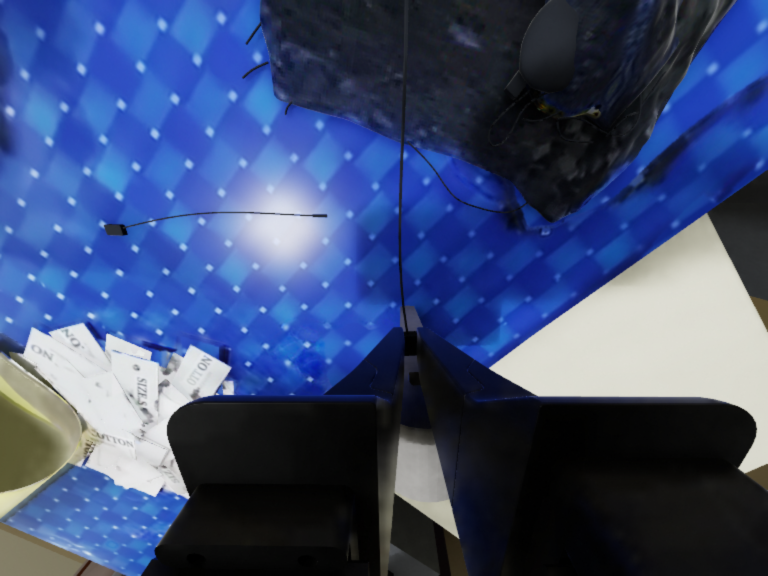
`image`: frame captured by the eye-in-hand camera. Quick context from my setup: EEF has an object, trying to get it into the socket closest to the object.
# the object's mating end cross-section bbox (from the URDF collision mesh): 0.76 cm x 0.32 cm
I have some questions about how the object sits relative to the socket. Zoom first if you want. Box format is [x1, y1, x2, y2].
[360, 280, 480, 400]
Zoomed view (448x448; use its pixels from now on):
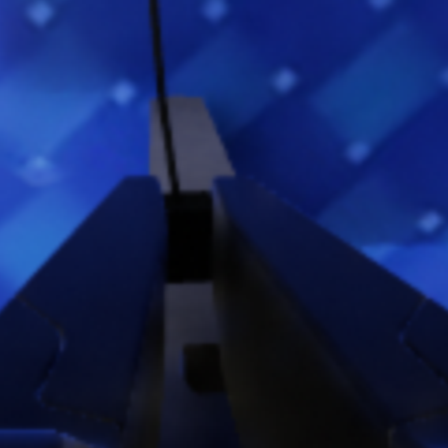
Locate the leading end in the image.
(183, 275)
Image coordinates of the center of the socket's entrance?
(232, 366)
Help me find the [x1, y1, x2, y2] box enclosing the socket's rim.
[176, 340, 291, 393]
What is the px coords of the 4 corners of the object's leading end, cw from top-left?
(152, 267), (211, 264), (215, 284), (154, 286)
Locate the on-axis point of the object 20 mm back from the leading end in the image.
(189, 133)
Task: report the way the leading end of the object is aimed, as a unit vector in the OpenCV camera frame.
[0.02, 0.88, 0.48]
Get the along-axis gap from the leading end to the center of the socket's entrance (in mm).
10.8
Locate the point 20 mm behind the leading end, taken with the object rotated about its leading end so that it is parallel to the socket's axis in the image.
(177, 119)
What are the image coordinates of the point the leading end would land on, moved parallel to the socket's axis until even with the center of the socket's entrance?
(186, 351)
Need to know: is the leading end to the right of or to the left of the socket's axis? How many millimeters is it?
5.4 mm left
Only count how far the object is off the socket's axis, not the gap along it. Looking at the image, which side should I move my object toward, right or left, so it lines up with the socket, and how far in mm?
Right, 5.4 mm
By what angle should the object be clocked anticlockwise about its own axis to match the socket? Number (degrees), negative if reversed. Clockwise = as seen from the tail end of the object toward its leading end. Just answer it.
-2.2
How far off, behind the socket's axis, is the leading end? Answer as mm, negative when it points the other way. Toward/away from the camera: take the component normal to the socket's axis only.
2.5
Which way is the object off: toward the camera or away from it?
Away from the camera, 2.5 mm.
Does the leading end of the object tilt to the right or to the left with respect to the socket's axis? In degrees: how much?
3.7 degrees left
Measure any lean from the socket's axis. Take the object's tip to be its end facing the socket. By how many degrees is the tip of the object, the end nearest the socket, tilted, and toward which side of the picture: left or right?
3.7° to the left
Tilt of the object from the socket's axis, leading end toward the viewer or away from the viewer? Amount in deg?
8.1 degrees away
